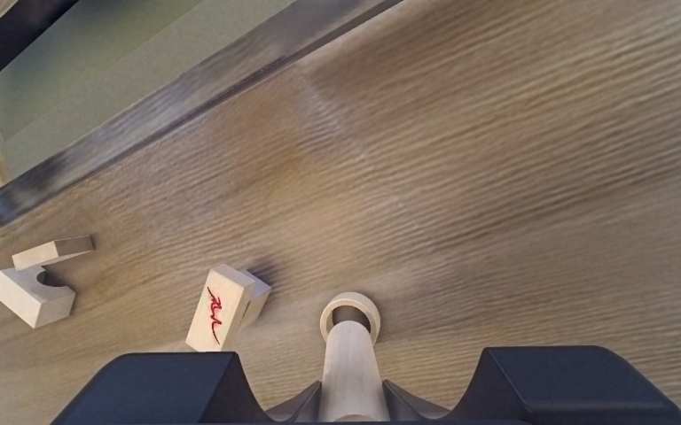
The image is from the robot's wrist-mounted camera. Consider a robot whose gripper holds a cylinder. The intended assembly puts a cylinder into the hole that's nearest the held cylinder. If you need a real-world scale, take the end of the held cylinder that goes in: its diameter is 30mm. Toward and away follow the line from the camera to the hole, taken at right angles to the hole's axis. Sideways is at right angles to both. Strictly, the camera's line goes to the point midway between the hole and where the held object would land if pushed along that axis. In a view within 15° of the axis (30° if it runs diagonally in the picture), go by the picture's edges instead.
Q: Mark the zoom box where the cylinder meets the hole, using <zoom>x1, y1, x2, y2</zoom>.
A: <zoom>200, 215, 410, 425</zoom>
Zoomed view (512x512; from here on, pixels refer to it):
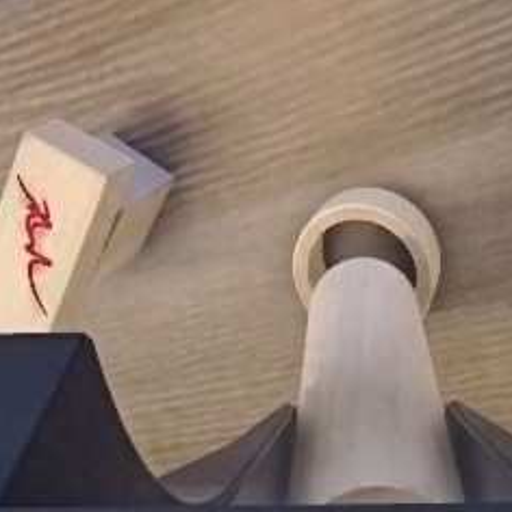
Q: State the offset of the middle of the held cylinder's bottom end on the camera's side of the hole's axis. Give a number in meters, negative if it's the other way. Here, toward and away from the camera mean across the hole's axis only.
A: -0.0037
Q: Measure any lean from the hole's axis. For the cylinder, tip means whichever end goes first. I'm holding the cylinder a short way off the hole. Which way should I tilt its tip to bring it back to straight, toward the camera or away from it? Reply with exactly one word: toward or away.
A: toward
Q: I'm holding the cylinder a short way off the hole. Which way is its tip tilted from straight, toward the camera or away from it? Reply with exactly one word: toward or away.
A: away
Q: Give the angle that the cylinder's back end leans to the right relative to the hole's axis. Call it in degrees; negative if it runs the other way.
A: 12
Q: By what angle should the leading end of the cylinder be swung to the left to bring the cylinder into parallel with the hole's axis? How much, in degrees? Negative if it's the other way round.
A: -12
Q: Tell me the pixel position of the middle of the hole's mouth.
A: [360, 275]
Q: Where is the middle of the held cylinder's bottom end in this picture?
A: [363, 311]
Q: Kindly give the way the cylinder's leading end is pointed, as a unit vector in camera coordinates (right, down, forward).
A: [0.00, 0.00, 1.00]
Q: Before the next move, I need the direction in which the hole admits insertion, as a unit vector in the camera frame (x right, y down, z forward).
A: [0.26, -0.08, 0.96]
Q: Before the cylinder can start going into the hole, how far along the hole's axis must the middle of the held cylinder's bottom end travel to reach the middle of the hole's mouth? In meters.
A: 0.0094 m
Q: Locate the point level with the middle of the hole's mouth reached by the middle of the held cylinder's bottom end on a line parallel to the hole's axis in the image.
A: [371, 295]
